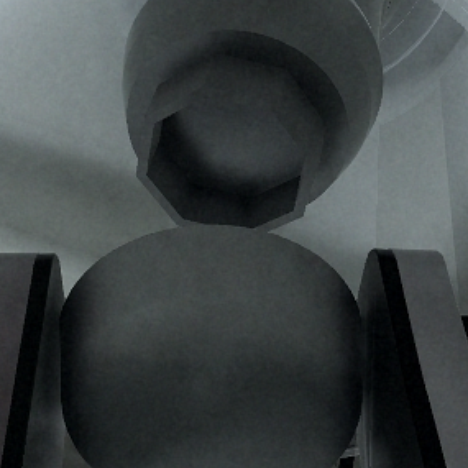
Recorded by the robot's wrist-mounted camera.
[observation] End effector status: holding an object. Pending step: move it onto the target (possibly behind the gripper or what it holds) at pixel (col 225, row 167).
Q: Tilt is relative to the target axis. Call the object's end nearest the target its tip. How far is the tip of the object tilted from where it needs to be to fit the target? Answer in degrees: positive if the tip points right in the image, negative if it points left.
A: -11°

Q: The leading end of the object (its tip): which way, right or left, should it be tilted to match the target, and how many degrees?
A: Right, 11°

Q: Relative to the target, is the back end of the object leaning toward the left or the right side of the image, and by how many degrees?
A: Toward the right side, 11 degrees

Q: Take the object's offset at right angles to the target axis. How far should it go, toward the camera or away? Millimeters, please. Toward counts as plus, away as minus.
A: -5 mm

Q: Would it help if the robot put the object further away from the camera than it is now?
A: Yes

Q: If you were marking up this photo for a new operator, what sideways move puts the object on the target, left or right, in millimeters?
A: Left, 4 mm

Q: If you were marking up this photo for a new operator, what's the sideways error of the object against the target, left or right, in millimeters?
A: Right, 4 mm

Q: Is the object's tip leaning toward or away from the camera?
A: It's leaning away from the camera.
